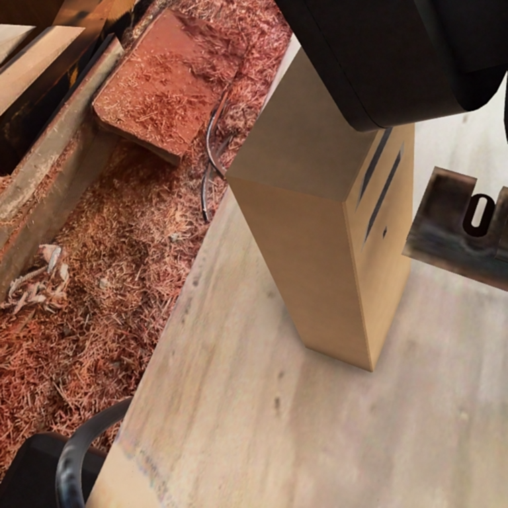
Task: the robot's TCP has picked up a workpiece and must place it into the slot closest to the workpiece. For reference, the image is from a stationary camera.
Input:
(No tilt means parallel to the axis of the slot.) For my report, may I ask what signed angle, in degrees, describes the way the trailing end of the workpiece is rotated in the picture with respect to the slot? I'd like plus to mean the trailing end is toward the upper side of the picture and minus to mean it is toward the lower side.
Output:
-6°
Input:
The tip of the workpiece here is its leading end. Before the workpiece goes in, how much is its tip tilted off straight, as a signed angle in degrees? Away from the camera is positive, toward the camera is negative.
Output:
-8°
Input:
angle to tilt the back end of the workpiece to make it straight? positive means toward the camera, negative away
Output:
+8°
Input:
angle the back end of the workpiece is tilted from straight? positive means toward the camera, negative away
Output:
-8°
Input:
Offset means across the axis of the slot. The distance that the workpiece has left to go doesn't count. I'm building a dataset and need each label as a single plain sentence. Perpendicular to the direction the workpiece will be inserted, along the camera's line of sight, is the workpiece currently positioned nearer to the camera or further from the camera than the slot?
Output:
It is positioned further from the camera.
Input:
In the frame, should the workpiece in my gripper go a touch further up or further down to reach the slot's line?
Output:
up
